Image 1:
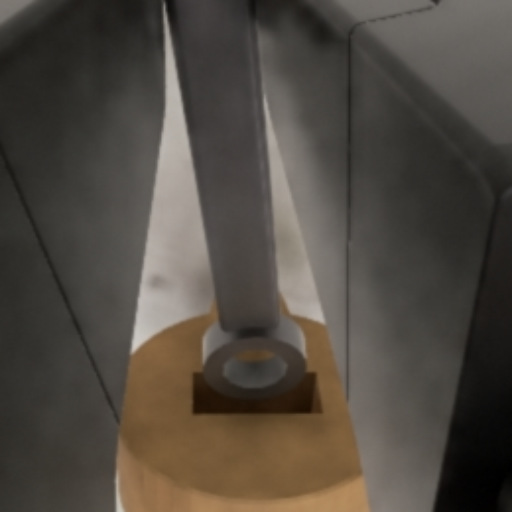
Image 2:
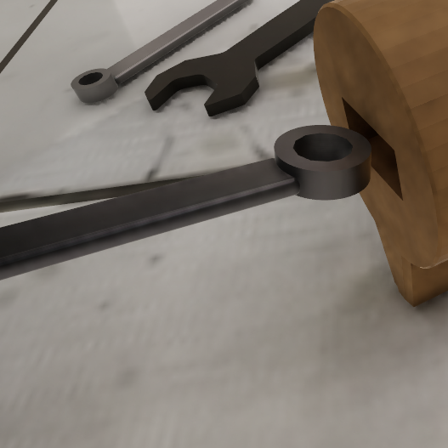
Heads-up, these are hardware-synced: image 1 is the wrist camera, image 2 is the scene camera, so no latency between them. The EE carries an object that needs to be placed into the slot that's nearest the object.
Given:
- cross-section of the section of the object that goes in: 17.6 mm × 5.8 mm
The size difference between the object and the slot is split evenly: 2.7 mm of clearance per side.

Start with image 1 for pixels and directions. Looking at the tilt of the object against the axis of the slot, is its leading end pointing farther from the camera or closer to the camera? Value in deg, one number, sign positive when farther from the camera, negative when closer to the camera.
14
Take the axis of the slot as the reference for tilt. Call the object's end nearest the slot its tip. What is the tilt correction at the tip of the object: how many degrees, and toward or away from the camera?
14° toward the camera
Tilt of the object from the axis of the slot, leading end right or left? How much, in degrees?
7° right
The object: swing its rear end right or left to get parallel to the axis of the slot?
Right
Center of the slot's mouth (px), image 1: (256, 392)
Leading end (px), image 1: (258, 385)
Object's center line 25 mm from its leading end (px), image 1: (244, 293)
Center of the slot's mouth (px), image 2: (371, 147)
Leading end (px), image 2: (363, 150)
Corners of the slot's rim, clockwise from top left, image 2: (341, 96), (394, 150), (403, 201), (352, 145)
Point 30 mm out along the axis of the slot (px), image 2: (226, 208)
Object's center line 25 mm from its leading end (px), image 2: (242, 183)
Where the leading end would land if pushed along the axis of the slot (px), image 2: (371, 147)
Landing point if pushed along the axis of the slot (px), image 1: (257, 392)
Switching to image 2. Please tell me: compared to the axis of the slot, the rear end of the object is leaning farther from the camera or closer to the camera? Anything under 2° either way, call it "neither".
Closer
